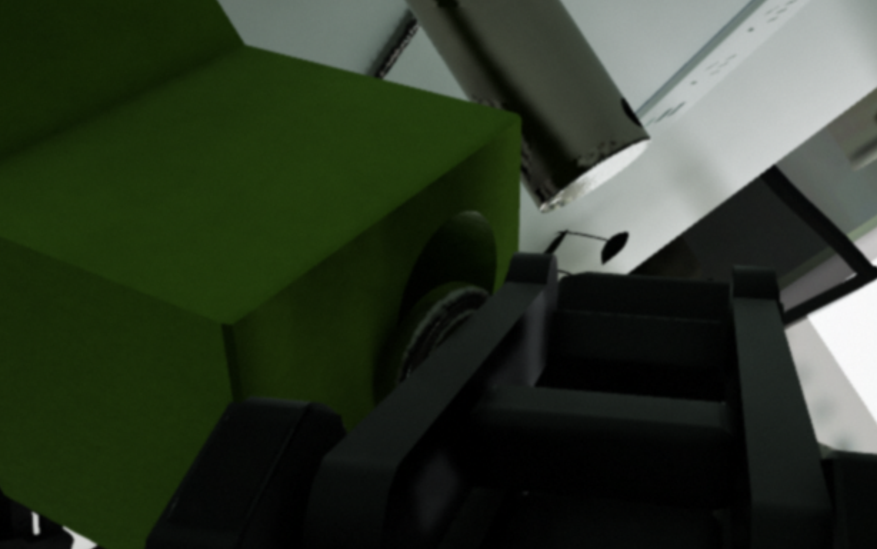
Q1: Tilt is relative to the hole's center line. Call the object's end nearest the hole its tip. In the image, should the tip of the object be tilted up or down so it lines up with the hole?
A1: down

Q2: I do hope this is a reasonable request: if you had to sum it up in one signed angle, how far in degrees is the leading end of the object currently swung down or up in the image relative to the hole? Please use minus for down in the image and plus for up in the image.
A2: +2°

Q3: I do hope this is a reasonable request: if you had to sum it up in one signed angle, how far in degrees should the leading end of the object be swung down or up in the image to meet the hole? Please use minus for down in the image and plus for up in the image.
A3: -2°

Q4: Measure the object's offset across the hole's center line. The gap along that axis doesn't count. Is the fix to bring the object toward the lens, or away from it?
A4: Away from the lens, 1.1 mm.

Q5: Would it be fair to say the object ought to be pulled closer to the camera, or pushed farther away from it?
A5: pushed

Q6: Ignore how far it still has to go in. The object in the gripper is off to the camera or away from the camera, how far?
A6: To the camera, 1.1 mm.

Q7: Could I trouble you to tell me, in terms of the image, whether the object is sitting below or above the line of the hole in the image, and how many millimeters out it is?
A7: Below, 6.8 mm

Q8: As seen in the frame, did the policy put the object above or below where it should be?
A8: Below

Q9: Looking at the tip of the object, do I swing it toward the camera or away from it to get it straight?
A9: Toward

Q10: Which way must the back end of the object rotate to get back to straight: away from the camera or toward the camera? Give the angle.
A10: Away from the camera, 4°
